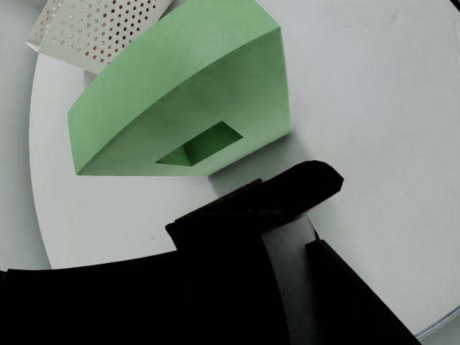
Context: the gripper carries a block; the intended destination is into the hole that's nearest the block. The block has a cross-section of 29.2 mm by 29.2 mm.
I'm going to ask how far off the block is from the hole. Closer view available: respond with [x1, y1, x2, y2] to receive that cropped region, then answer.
[40, 10, 290, 260]
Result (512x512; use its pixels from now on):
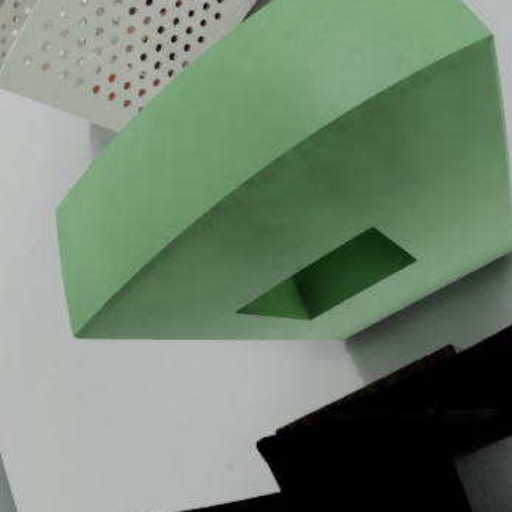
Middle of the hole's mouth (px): [334, 283]
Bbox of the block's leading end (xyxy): [272, 342, 462, 431]
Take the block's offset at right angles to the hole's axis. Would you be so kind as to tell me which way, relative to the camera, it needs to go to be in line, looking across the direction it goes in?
Away from the camera
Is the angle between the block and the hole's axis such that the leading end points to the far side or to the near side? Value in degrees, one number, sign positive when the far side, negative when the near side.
0
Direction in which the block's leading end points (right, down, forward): [-0.44, -0.89, 0.15]
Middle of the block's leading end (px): [381, 383]
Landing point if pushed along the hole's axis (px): [329, 269]
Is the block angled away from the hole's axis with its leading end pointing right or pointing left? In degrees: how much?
1 degree left
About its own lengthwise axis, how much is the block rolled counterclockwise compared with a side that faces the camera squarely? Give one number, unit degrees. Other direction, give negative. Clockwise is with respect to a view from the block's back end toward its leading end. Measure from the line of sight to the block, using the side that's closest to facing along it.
14
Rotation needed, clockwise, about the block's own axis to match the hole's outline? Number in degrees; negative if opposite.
-5
